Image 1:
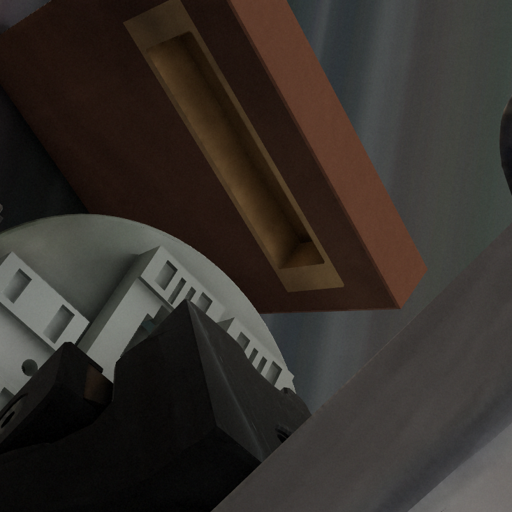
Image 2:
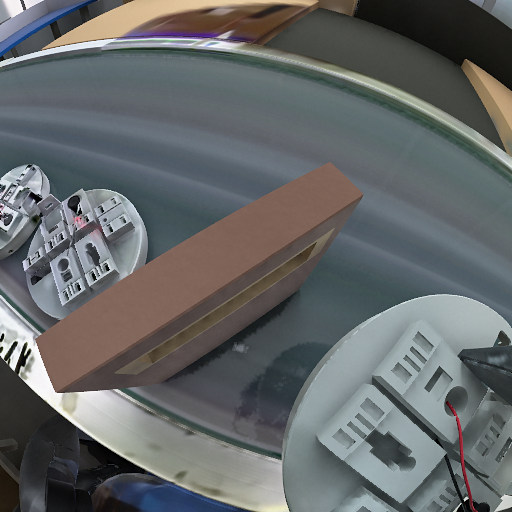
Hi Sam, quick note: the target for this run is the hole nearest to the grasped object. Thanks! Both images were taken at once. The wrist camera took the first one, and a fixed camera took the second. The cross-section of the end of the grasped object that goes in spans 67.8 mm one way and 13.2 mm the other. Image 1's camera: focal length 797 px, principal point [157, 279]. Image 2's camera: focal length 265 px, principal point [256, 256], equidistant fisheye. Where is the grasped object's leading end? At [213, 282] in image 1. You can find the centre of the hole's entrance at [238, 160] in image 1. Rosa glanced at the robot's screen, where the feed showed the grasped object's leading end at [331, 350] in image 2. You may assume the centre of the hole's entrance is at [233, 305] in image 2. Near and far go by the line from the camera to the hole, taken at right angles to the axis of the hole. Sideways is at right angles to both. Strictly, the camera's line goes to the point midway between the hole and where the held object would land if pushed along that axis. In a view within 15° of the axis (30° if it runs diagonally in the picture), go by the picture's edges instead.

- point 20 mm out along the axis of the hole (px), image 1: [195, 204]
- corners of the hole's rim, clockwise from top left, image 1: [145, 49], [189, 28], [326, 264], [279, 269]
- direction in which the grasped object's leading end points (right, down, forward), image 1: [0.46, -0.72, 0.52]
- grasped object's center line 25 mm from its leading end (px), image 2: [383, 398]
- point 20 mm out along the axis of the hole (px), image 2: [268, 353]
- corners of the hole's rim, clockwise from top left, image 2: [135, 361], [318, 240], [306, 260], [152, 363]
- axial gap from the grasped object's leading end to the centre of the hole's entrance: 3.18 cm
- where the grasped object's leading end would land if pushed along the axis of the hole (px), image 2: [272, 275]
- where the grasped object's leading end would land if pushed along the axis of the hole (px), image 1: [280, 206]
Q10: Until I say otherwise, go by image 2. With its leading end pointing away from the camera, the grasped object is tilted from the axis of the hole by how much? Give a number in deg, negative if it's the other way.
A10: 3
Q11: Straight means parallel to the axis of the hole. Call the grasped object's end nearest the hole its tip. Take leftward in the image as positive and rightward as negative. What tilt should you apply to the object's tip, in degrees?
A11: -8°
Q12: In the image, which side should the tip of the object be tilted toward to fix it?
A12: Right
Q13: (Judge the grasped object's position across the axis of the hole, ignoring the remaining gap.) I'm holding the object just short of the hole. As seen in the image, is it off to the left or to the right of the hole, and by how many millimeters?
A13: To the right, 16.6 mm
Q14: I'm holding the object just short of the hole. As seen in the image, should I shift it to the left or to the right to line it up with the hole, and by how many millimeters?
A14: To the left, 16.6 mm
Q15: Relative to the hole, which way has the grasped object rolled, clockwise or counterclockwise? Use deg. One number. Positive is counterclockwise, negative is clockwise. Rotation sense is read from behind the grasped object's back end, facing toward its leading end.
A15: 8
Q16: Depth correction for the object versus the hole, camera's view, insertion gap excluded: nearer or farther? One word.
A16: farther
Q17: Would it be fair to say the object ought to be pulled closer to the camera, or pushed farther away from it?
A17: pushed
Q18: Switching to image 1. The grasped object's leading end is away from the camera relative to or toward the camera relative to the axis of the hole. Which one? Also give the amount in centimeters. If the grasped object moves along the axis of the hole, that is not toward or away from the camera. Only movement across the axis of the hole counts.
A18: away, 0.23 cm
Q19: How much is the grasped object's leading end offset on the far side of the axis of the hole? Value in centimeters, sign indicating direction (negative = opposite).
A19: 0.23
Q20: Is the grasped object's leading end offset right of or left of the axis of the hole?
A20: right
